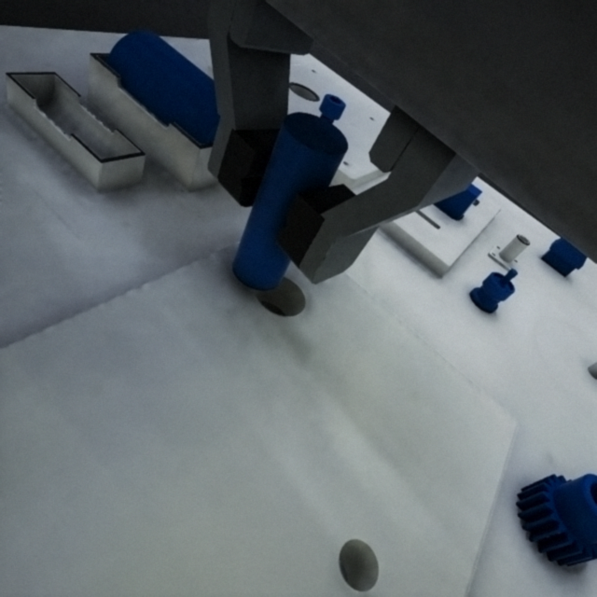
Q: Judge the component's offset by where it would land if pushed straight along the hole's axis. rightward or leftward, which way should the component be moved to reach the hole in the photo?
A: rightward
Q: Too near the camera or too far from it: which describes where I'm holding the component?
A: Too far from it.
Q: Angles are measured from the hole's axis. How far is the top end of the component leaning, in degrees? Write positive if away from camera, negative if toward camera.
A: -4°
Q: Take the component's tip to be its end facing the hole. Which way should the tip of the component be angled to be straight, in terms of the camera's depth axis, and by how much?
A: Toward the camera, 4°
